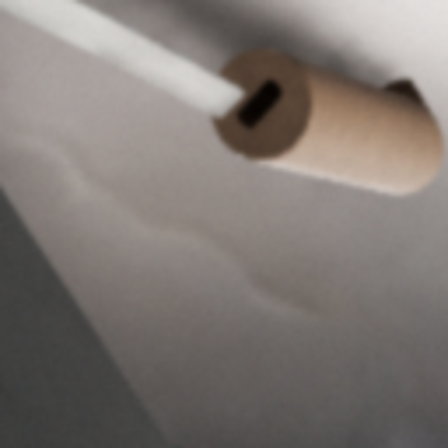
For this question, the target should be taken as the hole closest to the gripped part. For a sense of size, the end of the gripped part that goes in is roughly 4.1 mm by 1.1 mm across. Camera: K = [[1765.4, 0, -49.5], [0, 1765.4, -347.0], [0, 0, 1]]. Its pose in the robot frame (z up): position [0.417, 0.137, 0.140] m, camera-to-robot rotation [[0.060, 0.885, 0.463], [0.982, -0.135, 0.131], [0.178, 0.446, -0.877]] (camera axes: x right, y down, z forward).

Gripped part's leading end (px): x=229, y=102
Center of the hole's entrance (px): x=259, y=103
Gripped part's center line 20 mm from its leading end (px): x=111, y=48
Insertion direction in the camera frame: [0.55, 0.32, 0.77]
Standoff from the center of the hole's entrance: 2.6 mm
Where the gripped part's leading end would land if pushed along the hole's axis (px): x=241, y=105
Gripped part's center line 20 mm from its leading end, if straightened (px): x=125, y=72
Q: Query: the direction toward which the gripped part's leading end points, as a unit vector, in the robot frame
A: [0.71, 0.63, -0.32]
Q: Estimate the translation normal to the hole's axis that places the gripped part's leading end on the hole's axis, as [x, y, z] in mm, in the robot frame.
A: [-0.7, 1.4, 0.9]
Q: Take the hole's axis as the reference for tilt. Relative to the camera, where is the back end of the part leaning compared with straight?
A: Away from the camera
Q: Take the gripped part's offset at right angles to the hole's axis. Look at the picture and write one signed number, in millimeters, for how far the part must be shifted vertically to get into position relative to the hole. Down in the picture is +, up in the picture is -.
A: -0.6 mm
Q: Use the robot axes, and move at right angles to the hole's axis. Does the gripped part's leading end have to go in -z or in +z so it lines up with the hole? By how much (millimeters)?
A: 0.9 mm +z
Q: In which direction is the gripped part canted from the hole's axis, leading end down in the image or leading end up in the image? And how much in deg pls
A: 4° down
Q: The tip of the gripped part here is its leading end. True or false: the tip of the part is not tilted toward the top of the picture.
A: True
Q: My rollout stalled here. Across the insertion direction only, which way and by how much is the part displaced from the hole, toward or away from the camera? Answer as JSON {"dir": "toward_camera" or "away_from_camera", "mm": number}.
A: {"dir": "away_from_camera", "mm": 1.7}
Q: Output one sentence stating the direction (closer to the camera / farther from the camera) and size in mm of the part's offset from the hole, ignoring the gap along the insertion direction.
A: The part is 1.7 mm farther from the camera.
